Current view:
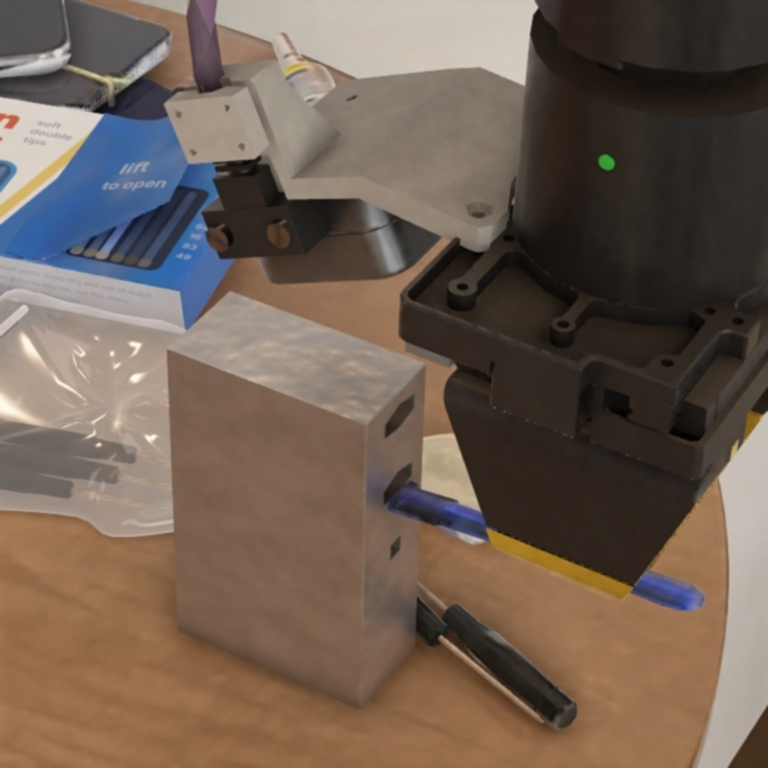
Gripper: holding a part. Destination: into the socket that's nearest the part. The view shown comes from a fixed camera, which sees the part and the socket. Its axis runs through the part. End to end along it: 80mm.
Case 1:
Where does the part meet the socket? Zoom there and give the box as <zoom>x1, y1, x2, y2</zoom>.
<zoom>360, 420, 510, 570</zoom>
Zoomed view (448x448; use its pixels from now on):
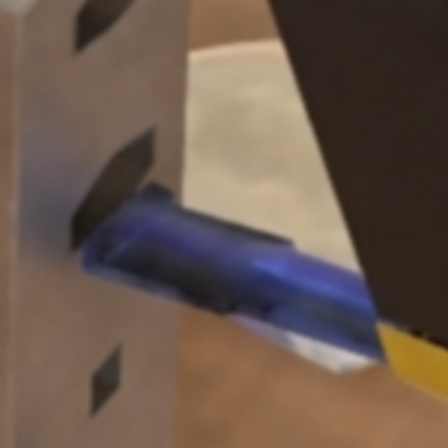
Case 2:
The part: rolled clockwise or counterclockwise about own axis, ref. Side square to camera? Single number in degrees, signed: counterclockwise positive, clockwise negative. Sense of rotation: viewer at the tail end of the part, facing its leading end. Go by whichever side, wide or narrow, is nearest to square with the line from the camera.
35.9
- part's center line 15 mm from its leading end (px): (277, 281)
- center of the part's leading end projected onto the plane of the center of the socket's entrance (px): (106, 221)
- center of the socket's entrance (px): (112, 188)
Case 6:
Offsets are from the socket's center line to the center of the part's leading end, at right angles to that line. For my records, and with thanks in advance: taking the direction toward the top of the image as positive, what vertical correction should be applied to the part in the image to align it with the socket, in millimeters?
+2.7 mm
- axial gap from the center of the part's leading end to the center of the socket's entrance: 0.8 mm
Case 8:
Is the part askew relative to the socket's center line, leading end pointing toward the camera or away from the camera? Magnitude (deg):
away, 2.4 degrees
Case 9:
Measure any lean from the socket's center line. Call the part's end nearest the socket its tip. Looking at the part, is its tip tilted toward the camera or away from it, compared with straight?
away
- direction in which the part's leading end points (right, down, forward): [-0.86, -0.28, 0.42]
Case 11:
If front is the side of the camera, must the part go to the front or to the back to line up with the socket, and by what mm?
To the front, 1.5 mm.
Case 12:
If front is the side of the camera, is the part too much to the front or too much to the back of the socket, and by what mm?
Too much to the back, 1.5 mm.
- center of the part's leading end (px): (115, 225)
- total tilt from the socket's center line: 3.4 degrees
